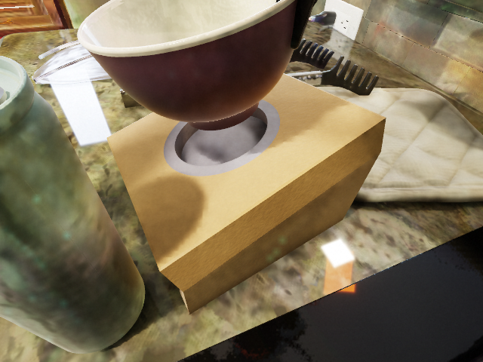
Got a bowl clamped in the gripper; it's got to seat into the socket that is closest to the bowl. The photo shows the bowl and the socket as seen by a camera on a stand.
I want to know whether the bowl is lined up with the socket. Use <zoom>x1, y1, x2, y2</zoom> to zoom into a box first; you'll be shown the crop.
<zoom>80, 0, 360, 280</zoom>
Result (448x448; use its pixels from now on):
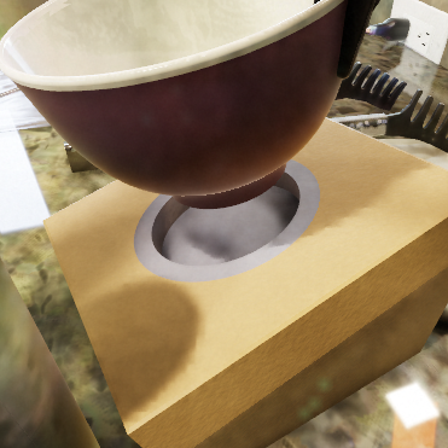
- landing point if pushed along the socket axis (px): (239, 204)
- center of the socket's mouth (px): (223, 210)

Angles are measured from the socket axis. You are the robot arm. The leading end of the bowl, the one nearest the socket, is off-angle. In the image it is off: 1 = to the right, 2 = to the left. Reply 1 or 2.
2

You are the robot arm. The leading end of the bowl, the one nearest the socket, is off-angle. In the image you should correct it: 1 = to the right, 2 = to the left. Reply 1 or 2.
1
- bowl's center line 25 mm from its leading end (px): (210, 113)
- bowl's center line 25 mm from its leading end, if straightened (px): (205, 112)
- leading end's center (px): (226, 169)
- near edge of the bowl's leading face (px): (240, 204)
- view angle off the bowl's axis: 58 deg

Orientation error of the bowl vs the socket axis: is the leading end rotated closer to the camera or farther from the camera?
farther

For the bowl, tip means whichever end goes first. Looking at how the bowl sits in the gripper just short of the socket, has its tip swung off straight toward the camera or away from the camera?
Its tip has swung 3° away from the camera.
